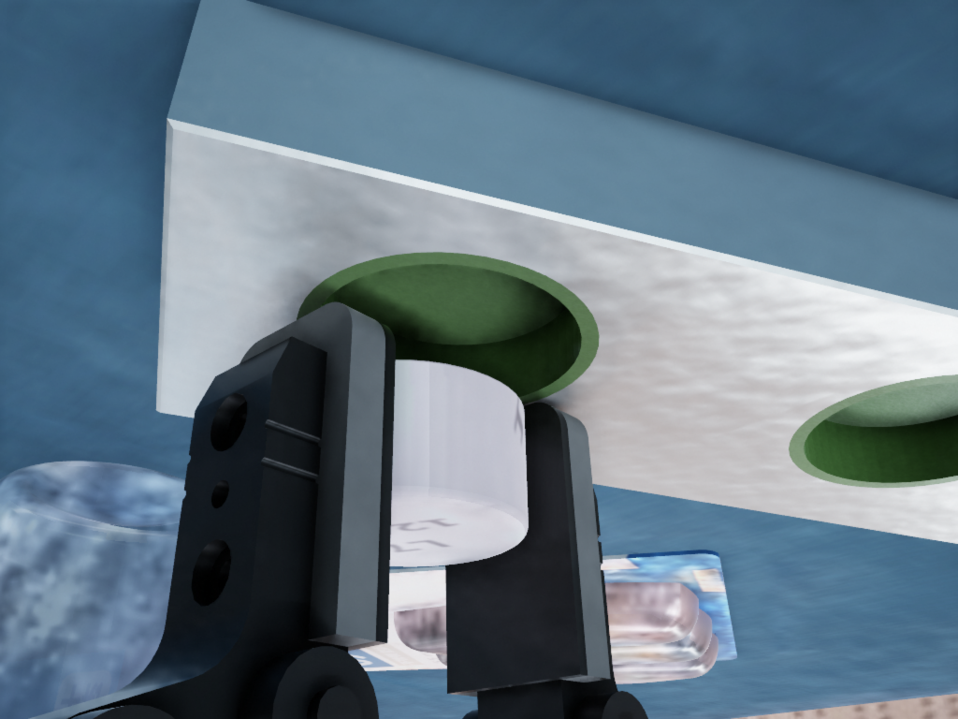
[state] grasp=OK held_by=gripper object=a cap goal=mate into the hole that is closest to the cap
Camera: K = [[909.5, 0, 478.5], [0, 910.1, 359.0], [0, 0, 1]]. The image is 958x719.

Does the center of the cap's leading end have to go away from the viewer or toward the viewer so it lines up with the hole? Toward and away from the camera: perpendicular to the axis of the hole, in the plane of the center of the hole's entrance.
Toward

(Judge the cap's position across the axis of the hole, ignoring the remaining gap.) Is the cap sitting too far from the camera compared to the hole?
Yes

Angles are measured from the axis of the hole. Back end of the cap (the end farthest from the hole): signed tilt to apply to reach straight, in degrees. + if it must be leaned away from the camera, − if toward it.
-3°

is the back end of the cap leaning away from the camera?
yes

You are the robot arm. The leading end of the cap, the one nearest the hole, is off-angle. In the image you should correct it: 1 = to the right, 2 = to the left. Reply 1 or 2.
1

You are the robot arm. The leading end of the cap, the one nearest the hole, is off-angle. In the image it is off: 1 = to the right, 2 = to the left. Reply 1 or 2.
2
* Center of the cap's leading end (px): x=405, y=412
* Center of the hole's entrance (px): x=447, y=343
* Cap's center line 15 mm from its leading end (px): x=402, y=519
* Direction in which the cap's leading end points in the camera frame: [0.00, -0.89, 0.46]
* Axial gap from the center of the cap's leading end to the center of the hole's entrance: 6.0 mm
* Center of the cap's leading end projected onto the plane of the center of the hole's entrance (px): x=409, y=374
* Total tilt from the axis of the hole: 4 degrees
